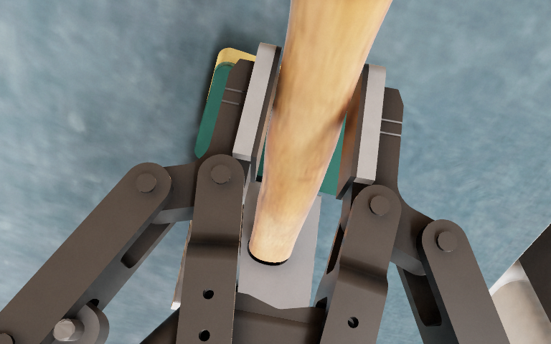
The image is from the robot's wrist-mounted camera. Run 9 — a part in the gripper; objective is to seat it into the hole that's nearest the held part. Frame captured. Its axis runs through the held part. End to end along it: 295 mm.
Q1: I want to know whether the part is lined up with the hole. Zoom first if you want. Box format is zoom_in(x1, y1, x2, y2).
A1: zoom_in(210, 190, 330, 310)
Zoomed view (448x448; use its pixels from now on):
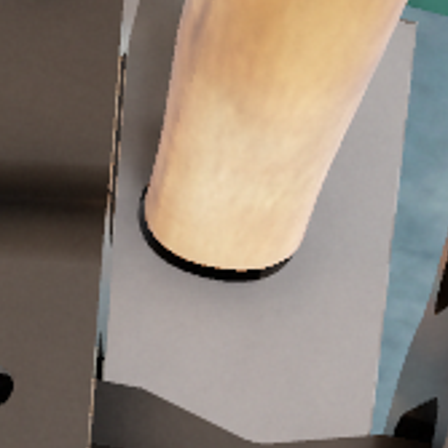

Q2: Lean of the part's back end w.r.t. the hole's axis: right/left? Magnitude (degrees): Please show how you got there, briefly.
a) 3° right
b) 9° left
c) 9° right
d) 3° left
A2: Leading end at [225, 215]
50 mm back along its center line: [247, 128]
If it were straight, that would be at [299, 145]
The difference has a component of 51.2 px left
At about 6.43 px/mm, that's 51.2 / 6.43 = 8.0 mm
Its back end leans asin(8.0 / 50) = 9° that way, so its leading end points right
Answer: b

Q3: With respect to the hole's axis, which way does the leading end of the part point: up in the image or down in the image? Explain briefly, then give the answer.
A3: Leading end at [225, 215]
50 mm back along its center line: [247, 128]
If it were straight, that would be at [299, 145]
The difference has a component of 15.3 px up in the image
At about 6.41 px/mm, that's 15.3 / 6.41 = 2.4 mm
Its back end leans asin(2.4 / 50) = 3° that way, so its leading end points down in the image
Answer: down
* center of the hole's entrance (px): [219, 221]
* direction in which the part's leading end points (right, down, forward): [-0.08, 0.41, 0.91]
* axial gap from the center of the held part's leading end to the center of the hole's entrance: 5.0 mm
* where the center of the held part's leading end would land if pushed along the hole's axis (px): [218, 221]
